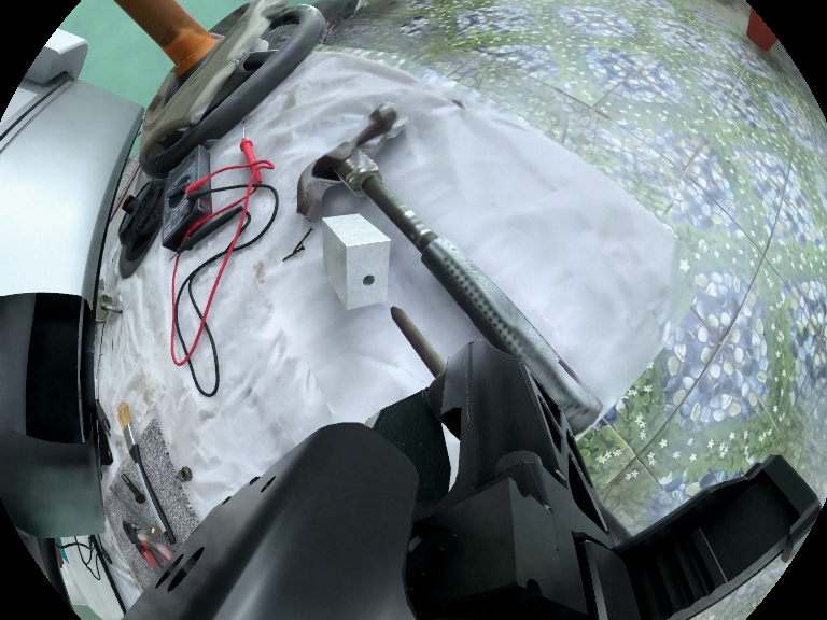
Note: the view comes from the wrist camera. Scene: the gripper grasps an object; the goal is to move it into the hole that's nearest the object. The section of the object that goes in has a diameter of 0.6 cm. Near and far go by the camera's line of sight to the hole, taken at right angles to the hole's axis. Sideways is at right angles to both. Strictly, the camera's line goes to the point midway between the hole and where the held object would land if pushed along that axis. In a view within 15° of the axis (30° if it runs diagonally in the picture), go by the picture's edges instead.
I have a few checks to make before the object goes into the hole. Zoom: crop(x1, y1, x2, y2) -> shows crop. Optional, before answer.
crop(310, 220, 430, 340)
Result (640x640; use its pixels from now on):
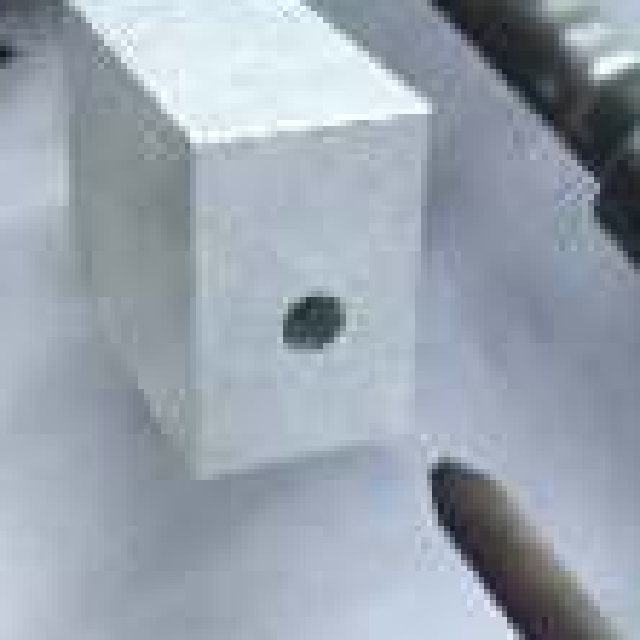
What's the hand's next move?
Swing the object's back end 2.0° right and 6.1° farther from the camera, pivoting on its leading end. Move the object 3.8 mm farther from the camera. Then slide it straight in.
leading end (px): [445, 473]
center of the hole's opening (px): [313, 323]
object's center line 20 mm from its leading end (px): [544, 604]
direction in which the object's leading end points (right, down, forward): [-0.42, -0.49, 0.76]
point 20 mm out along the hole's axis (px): [398, 424]
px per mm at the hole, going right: 10.1
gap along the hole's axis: 32.7 mm
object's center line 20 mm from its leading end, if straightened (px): [564, 613]
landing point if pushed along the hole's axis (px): [296, 297]
